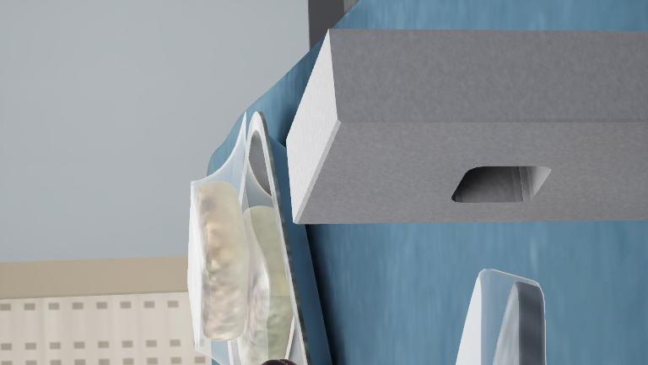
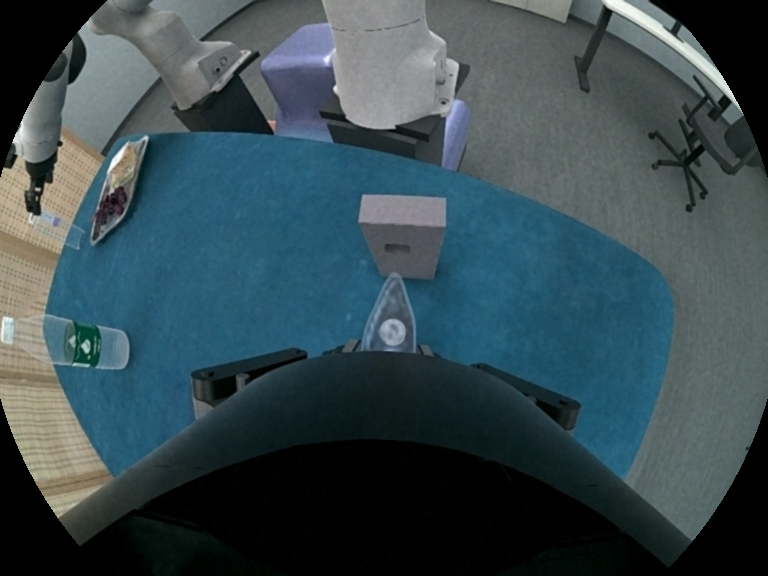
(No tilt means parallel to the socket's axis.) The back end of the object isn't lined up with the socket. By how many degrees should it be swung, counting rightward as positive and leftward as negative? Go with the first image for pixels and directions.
+13.3°

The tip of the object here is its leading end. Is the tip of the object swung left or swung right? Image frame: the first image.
It's swung right.

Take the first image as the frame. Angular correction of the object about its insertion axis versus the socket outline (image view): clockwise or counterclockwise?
counterclockwise

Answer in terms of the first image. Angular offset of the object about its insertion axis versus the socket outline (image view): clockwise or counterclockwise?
clockwise

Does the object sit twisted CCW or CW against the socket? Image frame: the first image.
It sits twisted 5.9° CW.

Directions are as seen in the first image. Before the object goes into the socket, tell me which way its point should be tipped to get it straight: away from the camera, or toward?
Toward
